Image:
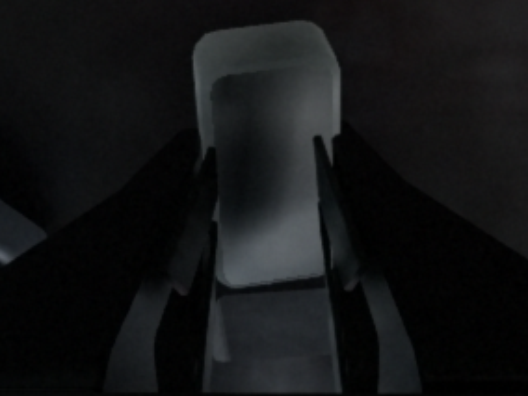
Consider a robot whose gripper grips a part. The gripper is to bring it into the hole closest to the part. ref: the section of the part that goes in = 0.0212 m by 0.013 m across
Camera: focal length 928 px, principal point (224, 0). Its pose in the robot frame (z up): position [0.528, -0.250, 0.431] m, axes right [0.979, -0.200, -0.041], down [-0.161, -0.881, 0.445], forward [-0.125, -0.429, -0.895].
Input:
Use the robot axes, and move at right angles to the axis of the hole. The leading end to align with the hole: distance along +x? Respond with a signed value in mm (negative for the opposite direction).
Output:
0
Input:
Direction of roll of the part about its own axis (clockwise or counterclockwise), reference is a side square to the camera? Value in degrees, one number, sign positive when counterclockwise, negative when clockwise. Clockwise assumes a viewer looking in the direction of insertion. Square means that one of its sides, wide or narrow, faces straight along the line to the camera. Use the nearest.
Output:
8.3
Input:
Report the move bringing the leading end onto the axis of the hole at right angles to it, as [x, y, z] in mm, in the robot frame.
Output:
[-0.2, 0.0, -0.1]
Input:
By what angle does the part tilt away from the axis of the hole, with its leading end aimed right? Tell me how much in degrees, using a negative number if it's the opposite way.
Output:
-4.2
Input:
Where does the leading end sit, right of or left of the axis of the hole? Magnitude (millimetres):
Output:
0 mm
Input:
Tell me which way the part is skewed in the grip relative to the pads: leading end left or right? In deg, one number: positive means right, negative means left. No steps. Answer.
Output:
0.7
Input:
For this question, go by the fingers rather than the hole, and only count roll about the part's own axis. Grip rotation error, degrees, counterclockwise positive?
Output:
+10.1°
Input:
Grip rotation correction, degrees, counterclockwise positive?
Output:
-10.1°
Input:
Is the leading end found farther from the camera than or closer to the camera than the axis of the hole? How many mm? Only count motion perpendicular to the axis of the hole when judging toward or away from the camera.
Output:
0 mm
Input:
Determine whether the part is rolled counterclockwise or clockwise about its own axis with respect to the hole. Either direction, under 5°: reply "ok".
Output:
counterclockwise
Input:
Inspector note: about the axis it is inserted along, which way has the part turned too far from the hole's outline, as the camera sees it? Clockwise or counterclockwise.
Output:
counterclockwise
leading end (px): (272, 259)
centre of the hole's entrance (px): (280, 323)
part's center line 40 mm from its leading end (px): (262, 55)
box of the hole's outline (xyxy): [212, 286, 351, 362]
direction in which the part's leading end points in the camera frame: [0.06, 0.90, 0.43]
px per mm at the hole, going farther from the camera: 4.2
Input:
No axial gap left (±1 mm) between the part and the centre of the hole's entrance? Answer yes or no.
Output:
no
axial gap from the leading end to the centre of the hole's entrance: 15 mm
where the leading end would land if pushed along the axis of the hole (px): (281, 323)
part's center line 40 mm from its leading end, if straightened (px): (243, 58)
